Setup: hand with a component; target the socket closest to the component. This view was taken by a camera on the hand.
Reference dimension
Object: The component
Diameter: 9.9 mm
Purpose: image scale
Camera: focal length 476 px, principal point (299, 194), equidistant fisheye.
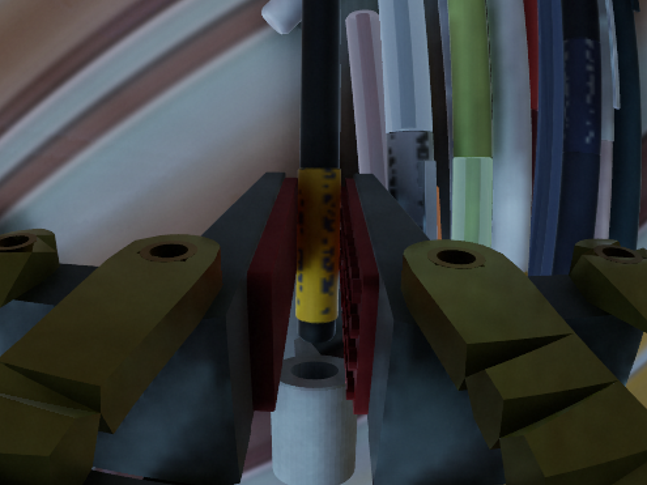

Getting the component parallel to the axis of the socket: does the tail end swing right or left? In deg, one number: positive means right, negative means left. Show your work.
Leading end at (316, 338)
50 mm back along its center line: (319, 127)
If it were straight, that would be at (315, 127)
The difference has a component of 4.0 px right
At about 4.33 px/mm, that's 4.0 / 4.33 = 0.9 mm
Its tail end leans asin(0.9 / 50) = 1° that way, so its leading end points left
Final answer: -1
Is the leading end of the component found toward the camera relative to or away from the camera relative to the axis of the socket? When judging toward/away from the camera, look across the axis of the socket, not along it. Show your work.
Leading end at (316, 338), socket at (314, 370)
Gap along the axis ≈ 4.7 mm
Pushed straight in, it lands at (316, 356)
Its miss has a component of 13.9 px away from the camera
Scale that way ≈ 1.56 px/mm
Offset = 13.9 / 1.56 = 8.9 mm
Final answer: Away
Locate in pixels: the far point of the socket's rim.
(314, 361)
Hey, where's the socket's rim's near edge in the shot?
(314, 379)
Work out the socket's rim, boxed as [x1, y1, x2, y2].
[290, 361, 338, 379]
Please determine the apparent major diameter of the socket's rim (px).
48 px
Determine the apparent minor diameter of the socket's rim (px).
18 px
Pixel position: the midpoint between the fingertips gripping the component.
(318, 225)
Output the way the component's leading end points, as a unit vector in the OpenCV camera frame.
[-0.01, 1.00, 0.04]
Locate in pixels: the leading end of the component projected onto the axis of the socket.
(314, 351)
